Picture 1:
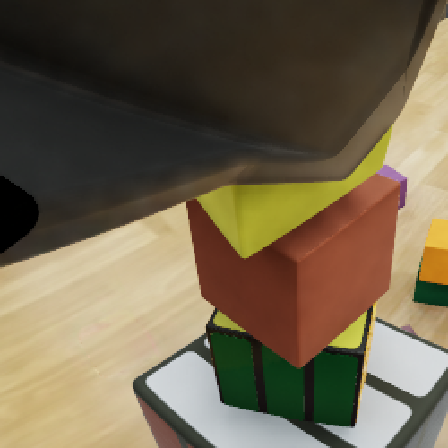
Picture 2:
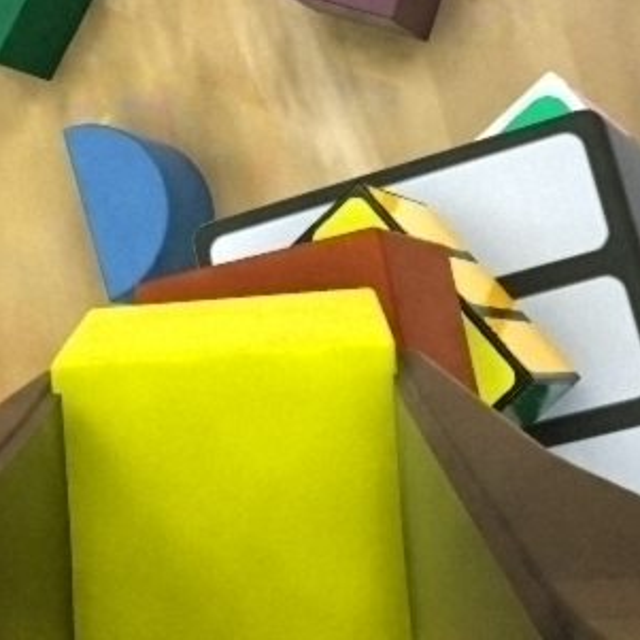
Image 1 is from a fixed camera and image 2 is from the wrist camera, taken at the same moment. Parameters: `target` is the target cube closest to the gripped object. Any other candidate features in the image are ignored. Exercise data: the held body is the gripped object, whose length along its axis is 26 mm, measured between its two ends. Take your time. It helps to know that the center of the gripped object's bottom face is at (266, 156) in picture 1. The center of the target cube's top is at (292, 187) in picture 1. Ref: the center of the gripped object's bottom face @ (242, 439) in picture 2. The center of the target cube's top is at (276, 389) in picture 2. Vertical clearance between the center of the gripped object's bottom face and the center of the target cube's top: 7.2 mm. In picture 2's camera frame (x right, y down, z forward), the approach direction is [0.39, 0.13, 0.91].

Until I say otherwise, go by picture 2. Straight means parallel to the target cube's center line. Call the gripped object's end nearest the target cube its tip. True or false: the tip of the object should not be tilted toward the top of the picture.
True
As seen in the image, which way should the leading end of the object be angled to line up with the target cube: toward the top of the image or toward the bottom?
bottom
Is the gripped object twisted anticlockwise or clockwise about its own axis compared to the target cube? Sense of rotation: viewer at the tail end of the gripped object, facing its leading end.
clockwise
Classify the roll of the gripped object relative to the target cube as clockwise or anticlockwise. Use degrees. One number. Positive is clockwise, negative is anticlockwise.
9.2
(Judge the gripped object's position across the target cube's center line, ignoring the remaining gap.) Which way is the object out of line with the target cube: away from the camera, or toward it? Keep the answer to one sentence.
It is out of line away from the camera.
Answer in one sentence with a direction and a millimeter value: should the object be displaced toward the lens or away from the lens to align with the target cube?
It should be displaced 1 mm toward the lens.
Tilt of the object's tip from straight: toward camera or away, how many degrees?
Away, 19.4°
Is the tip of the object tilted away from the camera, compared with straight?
Yes
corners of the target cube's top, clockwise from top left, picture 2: (128, 283), (377, 222), (437, 504), (176, 552)
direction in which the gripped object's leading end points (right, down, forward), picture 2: [0.05, -0.05, 1.00]
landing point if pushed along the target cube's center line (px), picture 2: (270, 436)
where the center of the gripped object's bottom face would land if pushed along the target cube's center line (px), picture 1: (268, 195)
